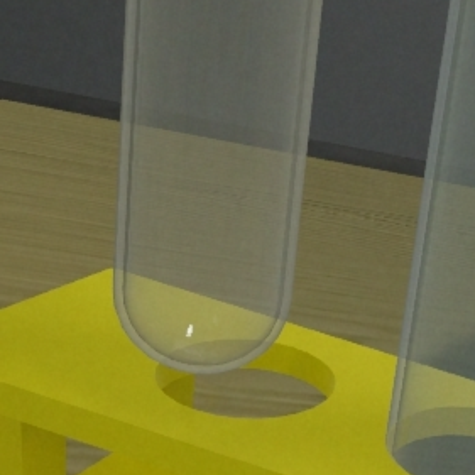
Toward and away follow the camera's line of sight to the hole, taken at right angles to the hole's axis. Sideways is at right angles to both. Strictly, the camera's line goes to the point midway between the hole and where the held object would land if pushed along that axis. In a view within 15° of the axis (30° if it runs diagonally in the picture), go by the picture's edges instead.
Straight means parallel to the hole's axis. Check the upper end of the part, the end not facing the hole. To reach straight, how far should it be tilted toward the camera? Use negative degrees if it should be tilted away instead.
6°

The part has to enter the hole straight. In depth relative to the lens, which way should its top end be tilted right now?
Toward the lens

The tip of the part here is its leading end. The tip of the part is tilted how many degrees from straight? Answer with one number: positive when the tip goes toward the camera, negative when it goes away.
+6°

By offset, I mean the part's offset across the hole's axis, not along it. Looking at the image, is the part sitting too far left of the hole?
Yes

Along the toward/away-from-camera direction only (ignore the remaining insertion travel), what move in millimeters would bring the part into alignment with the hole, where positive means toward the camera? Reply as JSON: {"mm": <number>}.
{"mm": -3.2}

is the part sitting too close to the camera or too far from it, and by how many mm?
too close to the camera, 3.2 mm
